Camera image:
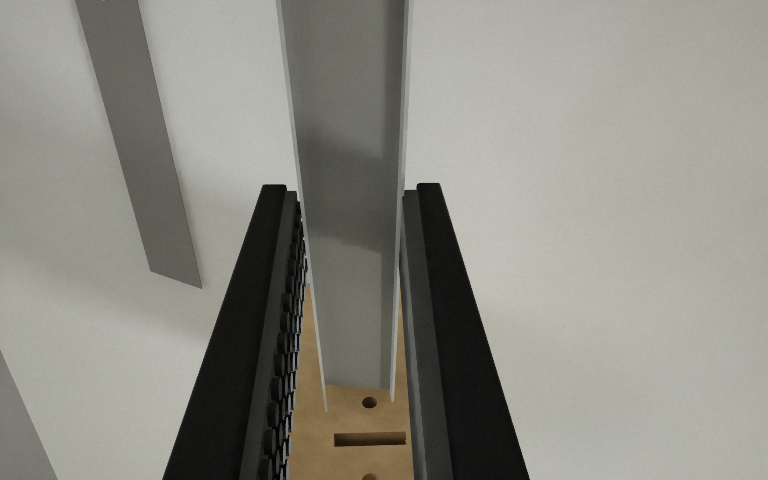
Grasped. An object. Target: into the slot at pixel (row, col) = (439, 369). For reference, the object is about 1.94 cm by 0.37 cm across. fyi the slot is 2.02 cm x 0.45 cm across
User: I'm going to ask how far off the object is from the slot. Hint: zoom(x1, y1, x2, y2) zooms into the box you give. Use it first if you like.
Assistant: zoom(90, 60, 510, 480)
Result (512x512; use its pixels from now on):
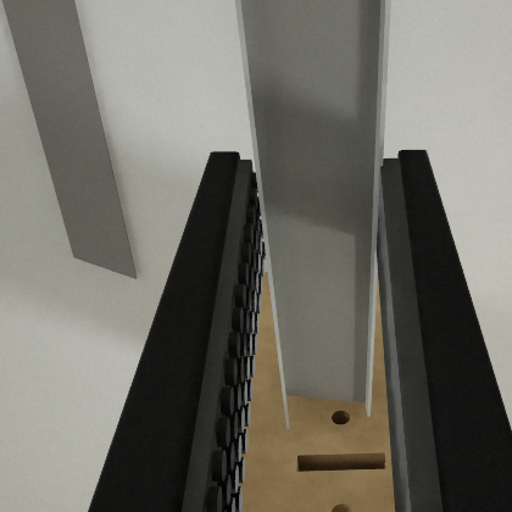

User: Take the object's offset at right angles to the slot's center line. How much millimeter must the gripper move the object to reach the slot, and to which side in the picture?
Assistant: 3 mm to the right

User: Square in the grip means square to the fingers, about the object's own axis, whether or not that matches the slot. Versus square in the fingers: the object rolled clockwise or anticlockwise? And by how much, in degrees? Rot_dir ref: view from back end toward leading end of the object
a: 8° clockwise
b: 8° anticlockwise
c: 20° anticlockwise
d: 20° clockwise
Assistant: b

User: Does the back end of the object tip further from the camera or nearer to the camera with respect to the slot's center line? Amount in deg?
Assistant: nearer, 14°

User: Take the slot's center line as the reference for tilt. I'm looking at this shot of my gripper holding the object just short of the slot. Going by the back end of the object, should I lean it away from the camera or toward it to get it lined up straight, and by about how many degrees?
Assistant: Away from the camera, 14°

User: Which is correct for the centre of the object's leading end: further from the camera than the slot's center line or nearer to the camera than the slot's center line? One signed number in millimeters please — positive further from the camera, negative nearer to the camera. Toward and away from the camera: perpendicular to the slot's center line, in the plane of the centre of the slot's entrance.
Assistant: 7

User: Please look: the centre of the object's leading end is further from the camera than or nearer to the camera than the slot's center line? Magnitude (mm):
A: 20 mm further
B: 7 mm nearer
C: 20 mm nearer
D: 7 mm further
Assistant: D

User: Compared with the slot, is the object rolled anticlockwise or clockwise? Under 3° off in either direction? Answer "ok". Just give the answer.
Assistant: anticlockwise
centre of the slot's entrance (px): [341, 462]
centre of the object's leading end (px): [327, 415]
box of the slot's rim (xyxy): [296, 452, 386, 471]
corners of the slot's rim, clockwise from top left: [297, 455], [384, 452], [386, 468], [296, 471]
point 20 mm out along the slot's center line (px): [339, 399]
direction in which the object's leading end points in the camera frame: [-0.01, 0.69, 0.72]
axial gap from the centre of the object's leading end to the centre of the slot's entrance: 8 mm
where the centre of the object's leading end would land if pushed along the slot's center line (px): [328, 438]
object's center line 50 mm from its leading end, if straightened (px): [319, 235]
